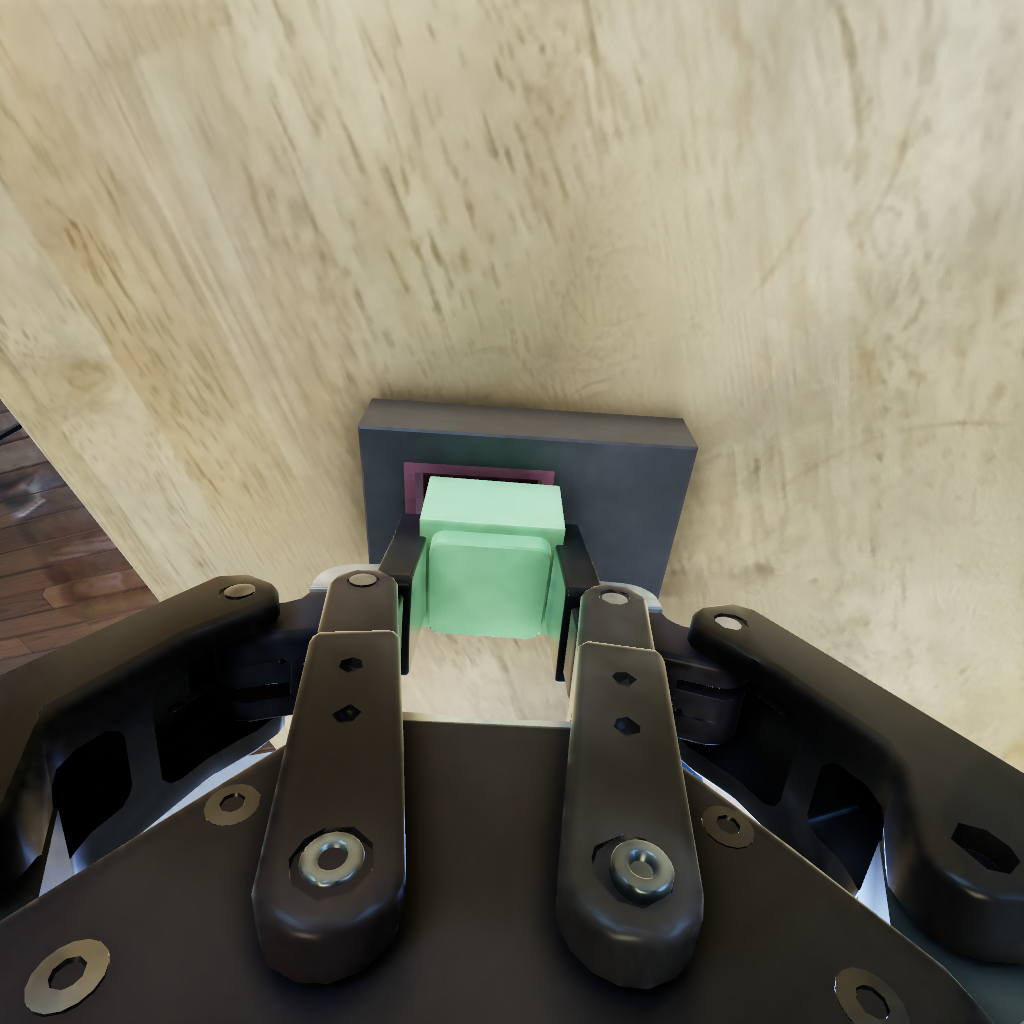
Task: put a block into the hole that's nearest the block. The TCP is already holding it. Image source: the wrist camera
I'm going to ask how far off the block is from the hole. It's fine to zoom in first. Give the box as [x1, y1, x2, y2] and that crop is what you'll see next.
[360, 360, 650, 650]
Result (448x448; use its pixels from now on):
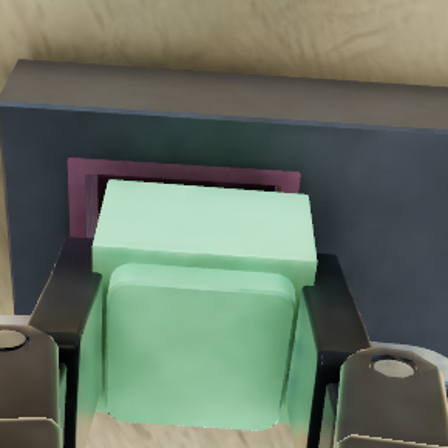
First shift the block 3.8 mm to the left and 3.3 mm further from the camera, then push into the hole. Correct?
Yes. It's already straight, so go ahead.
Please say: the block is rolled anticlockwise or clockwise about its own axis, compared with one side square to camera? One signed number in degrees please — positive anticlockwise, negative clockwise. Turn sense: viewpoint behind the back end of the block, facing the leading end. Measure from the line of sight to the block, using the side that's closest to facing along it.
-1.5
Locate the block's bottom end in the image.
[202, 268]
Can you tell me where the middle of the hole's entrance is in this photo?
[180, 260]
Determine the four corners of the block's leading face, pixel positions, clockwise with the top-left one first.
[108, 178], [308, 193], [285, 348], [105, 335]
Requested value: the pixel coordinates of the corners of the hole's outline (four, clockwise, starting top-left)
[85, 173], [282, 185], [265, 337], [89, 327]
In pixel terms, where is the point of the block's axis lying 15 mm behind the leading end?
[199, 324]
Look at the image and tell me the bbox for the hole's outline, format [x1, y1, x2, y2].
[85, 173, 282, 337]
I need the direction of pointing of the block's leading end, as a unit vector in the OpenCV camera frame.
[0.00, -0.54, 0.84]
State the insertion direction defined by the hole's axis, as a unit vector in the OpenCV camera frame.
[0.01, -0.55, 0.84]
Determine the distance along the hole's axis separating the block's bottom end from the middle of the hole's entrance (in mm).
6.5 mm
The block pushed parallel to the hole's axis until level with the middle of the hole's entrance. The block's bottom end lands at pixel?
[203, 246]
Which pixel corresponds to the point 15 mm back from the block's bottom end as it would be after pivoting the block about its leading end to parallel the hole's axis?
[198, 325]
